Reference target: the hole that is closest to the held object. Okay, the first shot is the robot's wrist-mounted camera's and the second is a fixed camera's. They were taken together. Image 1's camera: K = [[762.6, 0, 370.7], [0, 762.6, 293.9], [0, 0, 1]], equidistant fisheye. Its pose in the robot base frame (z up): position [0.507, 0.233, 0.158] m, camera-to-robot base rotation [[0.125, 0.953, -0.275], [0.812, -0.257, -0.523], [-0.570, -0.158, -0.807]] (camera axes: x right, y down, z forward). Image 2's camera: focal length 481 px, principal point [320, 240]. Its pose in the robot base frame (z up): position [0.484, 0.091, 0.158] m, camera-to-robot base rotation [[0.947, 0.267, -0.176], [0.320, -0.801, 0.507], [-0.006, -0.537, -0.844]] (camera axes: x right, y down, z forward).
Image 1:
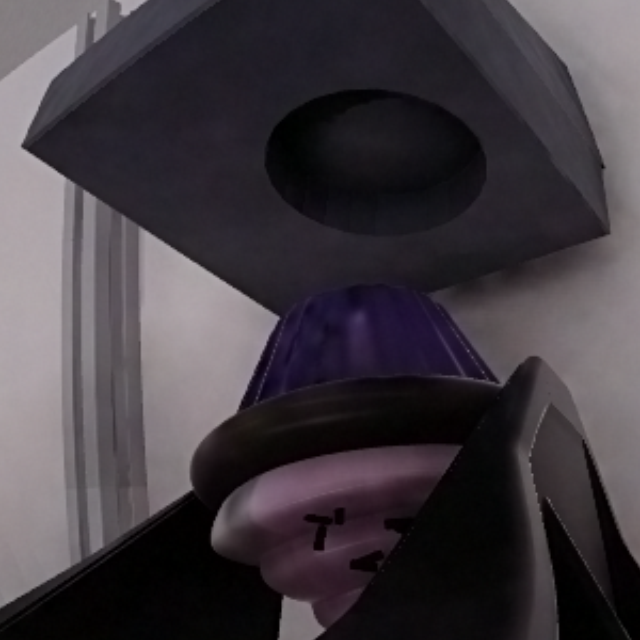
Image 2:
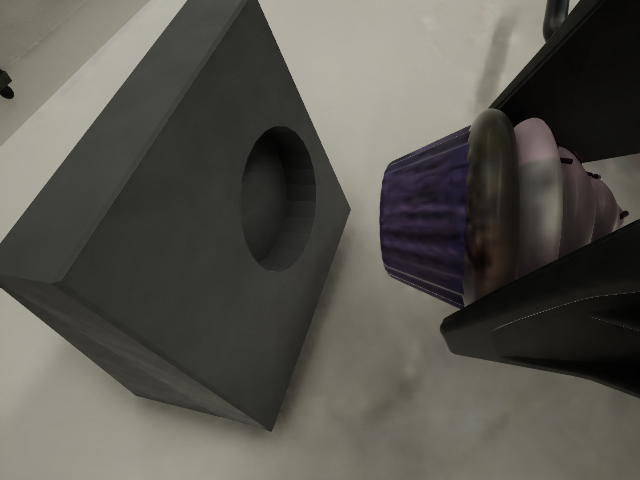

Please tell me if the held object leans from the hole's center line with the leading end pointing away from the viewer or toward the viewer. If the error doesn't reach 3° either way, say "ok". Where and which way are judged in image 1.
ok
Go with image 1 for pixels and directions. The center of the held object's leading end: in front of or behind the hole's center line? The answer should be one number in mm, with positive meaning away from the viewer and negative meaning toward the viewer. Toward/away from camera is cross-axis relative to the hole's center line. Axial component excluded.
4
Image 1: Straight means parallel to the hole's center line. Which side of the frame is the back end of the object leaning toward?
Right
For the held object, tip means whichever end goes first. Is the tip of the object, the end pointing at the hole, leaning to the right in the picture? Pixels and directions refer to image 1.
No
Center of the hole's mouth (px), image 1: [375, 170]
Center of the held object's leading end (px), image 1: [359, 328]
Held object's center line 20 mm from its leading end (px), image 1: [373, 439]
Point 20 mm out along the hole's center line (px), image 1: [367, 259]
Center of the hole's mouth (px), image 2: [283, 200]
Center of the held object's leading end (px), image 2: [387, 219]
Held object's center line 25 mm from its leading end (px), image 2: [490, 219]
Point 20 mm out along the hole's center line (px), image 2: [347, 203]
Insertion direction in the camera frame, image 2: [-0.89, -0.08, 0.44]
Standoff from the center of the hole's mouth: 31 mm
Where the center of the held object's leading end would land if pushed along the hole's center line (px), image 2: [283, 213]
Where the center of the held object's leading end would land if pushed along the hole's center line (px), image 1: [372, 183]
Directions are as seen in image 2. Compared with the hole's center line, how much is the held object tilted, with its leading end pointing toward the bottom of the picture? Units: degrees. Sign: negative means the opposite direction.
3.5
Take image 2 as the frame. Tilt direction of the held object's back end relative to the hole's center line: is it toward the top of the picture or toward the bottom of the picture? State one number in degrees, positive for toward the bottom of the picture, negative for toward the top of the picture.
-3.5
